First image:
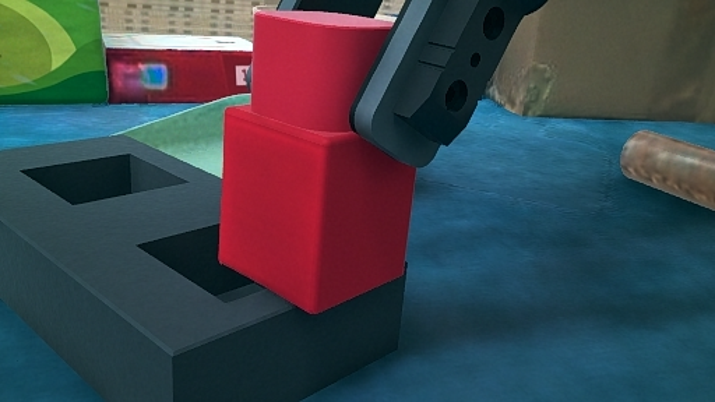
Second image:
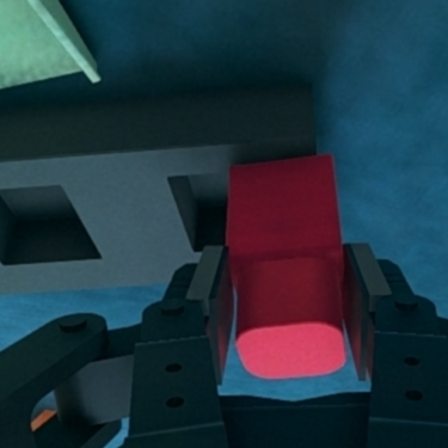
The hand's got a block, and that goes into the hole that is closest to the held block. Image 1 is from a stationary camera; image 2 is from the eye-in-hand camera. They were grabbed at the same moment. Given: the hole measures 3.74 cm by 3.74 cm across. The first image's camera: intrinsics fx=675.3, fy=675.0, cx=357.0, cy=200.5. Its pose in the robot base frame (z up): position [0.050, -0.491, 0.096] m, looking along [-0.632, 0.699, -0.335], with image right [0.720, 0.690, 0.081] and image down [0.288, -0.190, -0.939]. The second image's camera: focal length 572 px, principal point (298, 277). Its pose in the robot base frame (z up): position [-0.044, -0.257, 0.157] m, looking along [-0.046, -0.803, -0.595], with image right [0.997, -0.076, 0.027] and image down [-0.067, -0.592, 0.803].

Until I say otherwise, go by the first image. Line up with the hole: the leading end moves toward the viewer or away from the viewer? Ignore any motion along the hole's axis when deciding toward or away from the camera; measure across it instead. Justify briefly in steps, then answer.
The first image: leading end at (312, 269), hole at (243, 252)
The second image: leading end at (287, 195), hole at (236, 213)
Let g be the gap along the axis, d the offset away from the first image's camera, and s the offset to the right in the first image
s ≈ 16.9 mm
In the first image it looks -3.8 mm out along the axis: 0.91 g + 0.41 d - 0.02 s = -3.8
In the second image it looks 16.1 mm across the axis (right is positive): -0.87 d + 0.49 s = 16.1
Solving: g = 0.2 mm, d = -9.0 mm
Final answer: Away

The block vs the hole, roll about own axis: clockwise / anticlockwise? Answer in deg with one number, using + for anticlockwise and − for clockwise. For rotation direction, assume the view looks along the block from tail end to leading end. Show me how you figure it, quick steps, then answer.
Across its leading end, its midline runs from (268, 247) to (362, 293)
Matched to the hole, that would run from (270, 246) to (360, 294)
So it's rolled about 2° anticlockwise
Final answer: 2

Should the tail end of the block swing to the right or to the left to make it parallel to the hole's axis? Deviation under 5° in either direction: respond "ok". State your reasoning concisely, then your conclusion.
Leading end at (312, 269)
50 mm back along its center line: (329, 56)
If it were straight, that would be at (326, 56)
The difference has a component of 3.0 px to the right
At about 4.71 px/mm, that's 3.0 / 4.71 = 0.6 mm
Its tail end leans asin(0.6 / 50) = 1° that way, so its leading end points to the left
Final answer: ok

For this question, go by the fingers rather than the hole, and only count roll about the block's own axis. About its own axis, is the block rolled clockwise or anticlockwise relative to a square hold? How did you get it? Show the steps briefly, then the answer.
Across its leading end, its midline runs from (268, 247) to (362, 293)
Square in the fingers, that would run from (274, 245) to (356, 296)
So it's rolled about 7° anticlockwise
Final answer: Anticlockwise

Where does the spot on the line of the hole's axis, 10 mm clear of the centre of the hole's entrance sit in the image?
(244, 214)

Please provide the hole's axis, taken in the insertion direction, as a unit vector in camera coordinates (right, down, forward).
[-0.08, 0.94, 0.34]

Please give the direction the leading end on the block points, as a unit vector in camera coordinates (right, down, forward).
[-0.09, 0.94, 0.33]

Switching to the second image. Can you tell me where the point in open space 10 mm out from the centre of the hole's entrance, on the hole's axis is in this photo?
(234, 236)

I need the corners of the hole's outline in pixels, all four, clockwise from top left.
(166, 176), (286, 167), (296, 245), (193, 252)

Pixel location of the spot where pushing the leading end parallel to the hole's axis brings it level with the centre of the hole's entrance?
(287, 195)

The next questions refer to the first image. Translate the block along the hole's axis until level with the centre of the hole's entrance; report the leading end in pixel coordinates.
(312, 270)

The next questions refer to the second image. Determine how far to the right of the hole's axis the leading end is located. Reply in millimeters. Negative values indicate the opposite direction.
16.7

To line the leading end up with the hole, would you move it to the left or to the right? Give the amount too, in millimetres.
Left, 16.7 mm
